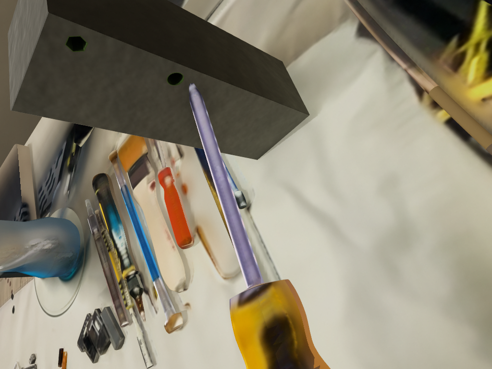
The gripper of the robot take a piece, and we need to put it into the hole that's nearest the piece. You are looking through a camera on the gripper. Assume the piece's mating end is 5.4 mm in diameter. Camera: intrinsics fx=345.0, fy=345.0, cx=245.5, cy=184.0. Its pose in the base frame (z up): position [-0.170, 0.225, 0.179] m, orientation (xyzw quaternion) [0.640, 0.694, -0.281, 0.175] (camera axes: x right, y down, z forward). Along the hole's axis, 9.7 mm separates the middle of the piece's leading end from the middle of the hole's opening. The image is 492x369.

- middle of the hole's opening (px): (175, 79)
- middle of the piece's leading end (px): (191, 85)
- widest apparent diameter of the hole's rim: 16 px
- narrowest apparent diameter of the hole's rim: 12 px
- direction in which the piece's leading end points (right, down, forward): [-0.30, -0.87, 0.38]
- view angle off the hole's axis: 45.5°
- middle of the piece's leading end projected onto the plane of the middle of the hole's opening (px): (185, 67)
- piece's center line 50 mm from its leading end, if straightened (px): (229, 195)
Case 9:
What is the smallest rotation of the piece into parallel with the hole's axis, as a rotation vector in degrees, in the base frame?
[1, -1, 2]
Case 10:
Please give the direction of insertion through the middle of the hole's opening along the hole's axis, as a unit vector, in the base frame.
[-0.85, -0.53, 0.00]
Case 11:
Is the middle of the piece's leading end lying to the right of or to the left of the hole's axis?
right
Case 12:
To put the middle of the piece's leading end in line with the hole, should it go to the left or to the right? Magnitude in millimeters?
left, 5 mm
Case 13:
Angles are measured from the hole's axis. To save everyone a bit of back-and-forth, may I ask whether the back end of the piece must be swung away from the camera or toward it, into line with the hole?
Toward
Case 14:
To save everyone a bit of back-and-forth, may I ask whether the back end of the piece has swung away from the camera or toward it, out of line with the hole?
Away
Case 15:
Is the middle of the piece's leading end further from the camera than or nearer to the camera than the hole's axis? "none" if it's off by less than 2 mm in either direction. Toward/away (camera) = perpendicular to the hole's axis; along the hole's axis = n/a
nearer
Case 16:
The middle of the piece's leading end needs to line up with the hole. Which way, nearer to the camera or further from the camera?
further
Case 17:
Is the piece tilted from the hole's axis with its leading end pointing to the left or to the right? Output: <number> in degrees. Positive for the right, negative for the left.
1.0
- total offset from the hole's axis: 7 mm
